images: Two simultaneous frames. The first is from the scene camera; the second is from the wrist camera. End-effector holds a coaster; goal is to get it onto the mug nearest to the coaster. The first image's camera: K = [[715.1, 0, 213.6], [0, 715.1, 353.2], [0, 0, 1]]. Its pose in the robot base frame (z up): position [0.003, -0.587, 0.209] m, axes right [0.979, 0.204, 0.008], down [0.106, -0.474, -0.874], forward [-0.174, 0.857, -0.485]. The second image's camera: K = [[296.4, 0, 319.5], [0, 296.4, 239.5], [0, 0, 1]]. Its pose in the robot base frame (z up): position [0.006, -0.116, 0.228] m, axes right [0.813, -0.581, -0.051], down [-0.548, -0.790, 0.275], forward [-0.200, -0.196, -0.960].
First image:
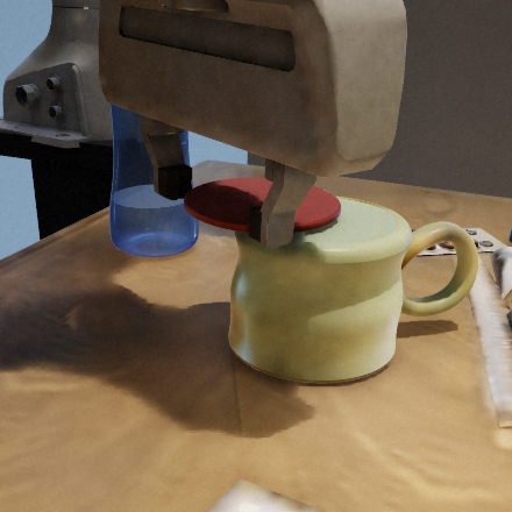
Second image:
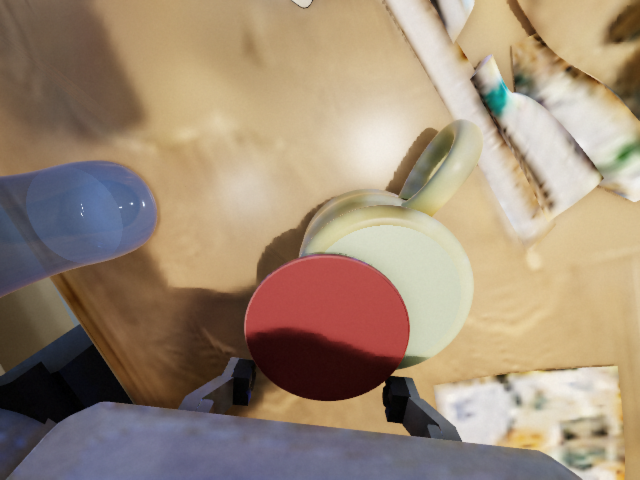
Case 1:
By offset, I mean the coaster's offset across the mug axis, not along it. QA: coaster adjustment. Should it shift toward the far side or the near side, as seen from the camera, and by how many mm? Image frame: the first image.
Near side, 6 mm

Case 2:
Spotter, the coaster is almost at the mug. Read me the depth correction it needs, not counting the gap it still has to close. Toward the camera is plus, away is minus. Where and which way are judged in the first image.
+6 mm
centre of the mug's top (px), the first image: (322, 217)
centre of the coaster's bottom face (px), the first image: (262, 206)
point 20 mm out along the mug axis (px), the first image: (325, 182)
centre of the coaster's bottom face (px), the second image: (326, 330)
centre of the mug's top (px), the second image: (382, 299)
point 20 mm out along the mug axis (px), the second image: (389, 318)
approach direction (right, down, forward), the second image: [0.05, -0.27, 0.96]
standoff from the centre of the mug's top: 3 mm
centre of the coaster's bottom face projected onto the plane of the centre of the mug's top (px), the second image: (326, 326)
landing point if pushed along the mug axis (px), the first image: (261, 211)

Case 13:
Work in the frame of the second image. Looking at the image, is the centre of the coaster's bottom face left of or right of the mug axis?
left

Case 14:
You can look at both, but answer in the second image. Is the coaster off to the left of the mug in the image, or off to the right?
It's off to the left.

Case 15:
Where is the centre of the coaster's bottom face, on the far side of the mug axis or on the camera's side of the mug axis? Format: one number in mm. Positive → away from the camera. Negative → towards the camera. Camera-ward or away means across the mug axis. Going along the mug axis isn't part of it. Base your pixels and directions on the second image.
+14
